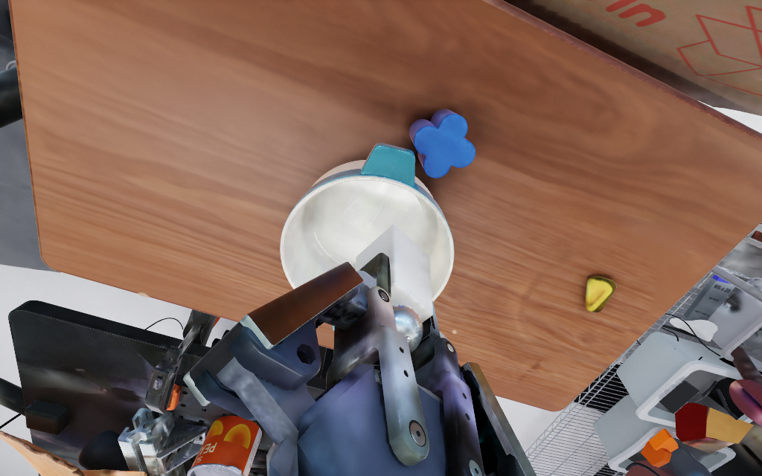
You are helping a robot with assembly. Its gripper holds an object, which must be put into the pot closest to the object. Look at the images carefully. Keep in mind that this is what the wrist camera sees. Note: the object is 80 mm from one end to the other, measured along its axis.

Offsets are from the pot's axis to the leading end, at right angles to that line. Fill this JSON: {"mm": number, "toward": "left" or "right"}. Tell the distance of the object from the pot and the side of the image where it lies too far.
{"mm": 17.6, "toward": "right"}
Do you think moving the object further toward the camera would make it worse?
Yes
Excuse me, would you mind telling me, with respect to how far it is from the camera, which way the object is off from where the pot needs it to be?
Too near the camera
